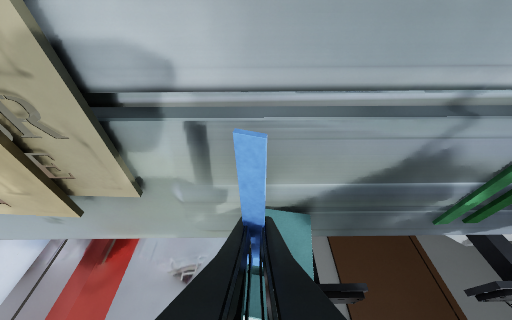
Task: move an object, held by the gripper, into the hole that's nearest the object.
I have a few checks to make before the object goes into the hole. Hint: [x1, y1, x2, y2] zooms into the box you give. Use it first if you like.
[210, 210, 310, 310]
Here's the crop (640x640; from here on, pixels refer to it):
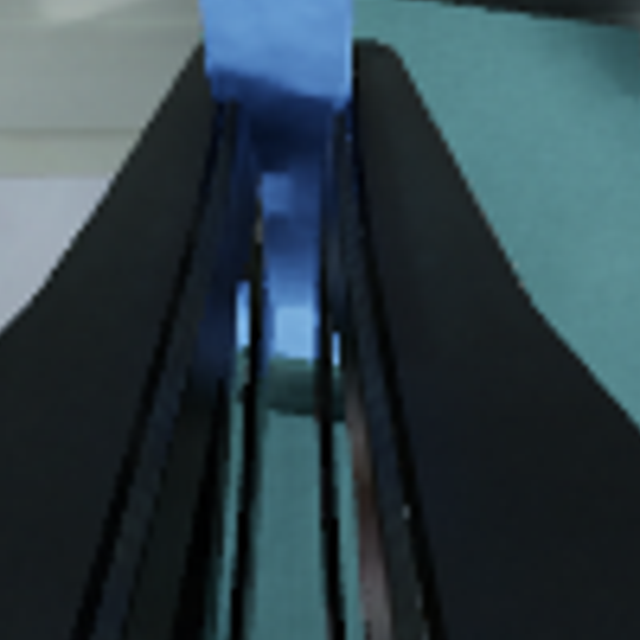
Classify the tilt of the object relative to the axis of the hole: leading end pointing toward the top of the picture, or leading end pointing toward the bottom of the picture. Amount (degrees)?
7° down
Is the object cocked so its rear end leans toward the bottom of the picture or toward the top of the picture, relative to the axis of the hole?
up
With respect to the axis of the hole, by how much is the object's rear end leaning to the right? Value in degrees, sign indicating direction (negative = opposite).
-1
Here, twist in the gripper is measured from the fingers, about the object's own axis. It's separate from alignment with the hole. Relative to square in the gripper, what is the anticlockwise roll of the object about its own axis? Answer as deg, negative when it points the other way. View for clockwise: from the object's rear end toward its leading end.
-9
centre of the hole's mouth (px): (296, 392)
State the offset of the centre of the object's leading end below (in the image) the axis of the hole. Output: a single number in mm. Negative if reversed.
-2.8
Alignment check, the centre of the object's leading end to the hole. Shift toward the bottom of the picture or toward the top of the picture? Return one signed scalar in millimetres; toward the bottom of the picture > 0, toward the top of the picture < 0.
2.8
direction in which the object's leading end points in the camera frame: [0.01, 0.79, 0.61]
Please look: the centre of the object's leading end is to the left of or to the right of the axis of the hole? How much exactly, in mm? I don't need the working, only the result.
0.4 mm left
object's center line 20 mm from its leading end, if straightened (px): (291, 259)
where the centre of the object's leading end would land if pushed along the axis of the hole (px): (291, 359)
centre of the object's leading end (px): (291, 339)
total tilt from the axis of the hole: 7°
